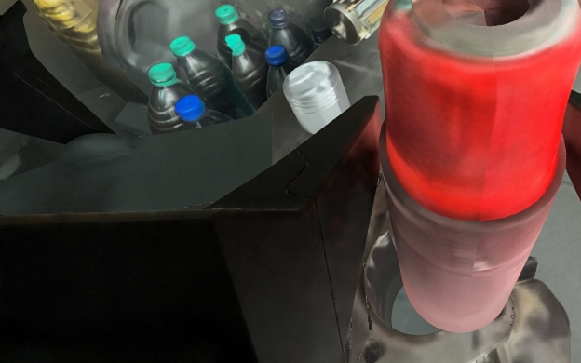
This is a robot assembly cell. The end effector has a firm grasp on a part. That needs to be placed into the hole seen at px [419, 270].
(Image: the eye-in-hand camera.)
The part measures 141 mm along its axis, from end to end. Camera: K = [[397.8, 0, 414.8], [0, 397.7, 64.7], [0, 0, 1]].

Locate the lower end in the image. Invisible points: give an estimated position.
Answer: (456, 268)
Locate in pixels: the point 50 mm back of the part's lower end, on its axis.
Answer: (461, 217)
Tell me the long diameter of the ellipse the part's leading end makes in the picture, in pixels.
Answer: 118 px
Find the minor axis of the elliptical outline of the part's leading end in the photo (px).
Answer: 108 px
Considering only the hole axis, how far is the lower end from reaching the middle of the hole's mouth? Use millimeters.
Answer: 4.2 mm
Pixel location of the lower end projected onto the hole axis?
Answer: (418, 267)
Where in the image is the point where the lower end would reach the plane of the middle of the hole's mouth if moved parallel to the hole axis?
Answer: (456, 272)
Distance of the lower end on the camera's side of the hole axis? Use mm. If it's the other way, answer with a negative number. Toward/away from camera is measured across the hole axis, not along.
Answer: 4.3
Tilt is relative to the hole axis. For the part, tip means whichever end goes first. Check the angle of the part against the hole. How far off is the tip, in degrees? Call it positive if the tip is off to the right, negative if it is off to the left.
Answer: -5°
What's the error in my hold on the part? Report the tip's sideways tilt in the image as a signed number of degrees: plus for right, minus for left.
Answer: -5°
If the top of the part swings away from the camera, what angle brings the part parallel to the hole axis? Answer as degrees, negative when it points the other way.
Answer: 2
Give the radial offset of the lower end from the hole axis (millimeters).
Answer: 16.1 mm
